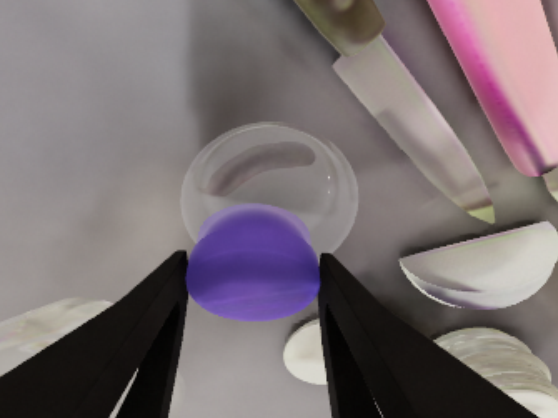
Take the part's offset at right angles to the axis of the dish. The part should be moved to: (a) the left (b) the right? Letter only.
b
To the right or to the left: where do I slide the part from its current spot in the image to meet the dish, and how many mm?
To the right, 5.7 mm
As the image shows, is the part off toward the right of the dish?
No
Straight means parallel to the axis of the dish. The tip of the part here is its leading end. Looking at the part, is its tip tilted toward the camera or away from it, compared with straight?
toward
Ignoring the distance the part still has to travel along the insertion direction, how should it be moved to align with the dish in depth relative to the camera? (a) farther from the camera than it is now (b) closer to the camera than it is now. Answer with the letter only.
b
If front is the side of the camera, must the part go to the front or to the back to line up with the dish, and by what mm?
To the front, 9.5 mm.
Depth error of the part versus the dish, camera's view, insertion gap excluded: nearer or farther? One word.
farther
